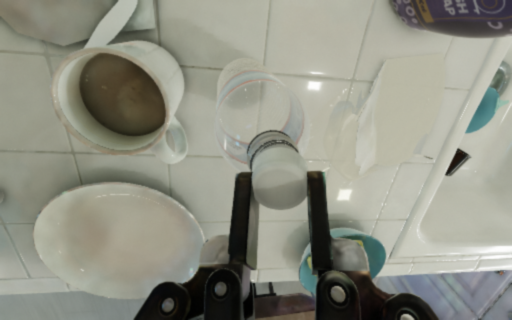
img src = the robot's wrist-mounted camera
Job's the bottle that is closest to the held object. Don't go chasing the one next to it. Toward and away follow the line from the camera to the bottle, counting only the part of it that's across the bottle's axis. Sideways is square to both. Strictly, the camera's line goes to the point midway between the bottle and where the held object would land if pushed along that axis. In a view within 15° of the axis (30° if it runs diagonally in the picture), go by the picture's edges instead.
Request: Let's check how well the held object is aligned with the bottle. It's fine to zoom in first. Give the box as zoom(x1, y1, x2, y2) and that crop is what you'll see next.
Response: zoom(230, 100, 330, 200)
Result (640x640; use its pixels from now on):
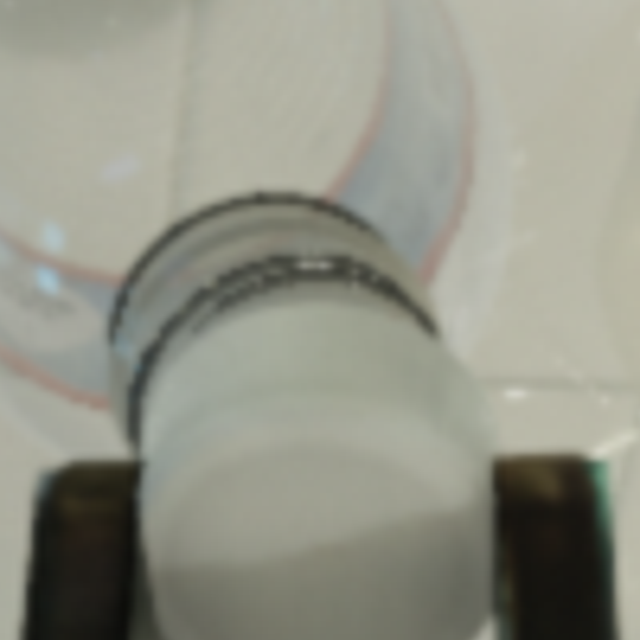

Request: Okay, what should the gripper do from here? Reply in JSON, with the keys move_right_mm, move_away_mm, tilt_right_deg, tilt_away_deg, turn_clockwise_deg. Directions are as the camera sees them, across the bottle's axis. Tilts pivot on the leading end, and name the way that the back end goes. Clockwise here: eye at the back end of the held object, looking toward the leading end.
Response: {"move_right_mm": -0.7, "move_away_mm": 1.4, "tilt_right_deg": 14, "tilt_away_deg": 1, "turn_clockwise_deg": 0}
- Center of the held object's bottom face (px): (319, 457)
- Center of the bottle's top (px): (302, 439)
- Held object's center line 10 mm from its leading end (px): (315, 543)
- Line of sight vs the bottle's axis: 33°
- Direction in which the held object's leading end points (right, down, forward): [0.11, -0.53, 0.84]
